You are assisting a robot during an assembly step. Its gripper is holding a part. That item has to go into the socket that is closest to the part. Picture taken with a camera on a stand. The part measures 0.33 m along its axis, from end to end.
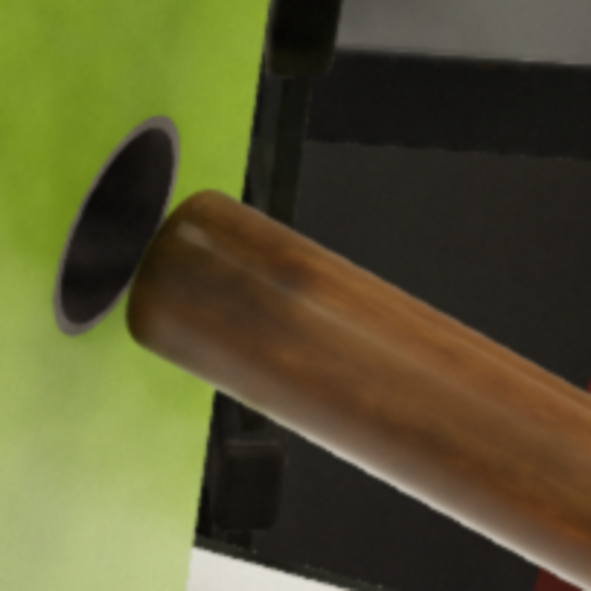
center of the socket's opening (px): [118, 226]
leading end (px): [159, 256]
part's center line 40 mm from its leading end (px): [530, 463]
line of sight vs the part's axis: 73°
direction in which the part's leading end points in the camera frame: [-0.83, -0.46, 0.31]
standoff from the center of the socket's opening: 5 mm
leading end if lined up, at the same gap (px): [164, 249]
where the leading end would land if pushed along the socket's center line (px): [113, 234]

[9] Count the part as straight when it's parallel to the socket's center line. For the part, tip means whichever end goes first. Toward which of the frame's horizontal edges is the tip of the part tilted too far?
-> Toward the top edge

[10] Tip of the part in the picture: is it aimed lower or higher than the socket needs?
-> higher

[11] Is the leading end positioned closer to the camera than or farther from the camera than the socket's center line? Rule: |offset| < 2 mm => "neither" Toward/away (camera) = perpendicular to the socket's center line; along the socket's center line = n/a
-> neither

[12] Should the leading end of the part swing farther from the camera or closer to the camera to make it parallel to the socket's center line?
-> farther

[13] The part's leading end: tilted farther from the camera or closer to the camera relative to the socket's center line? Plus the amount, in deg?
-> closer, 2°
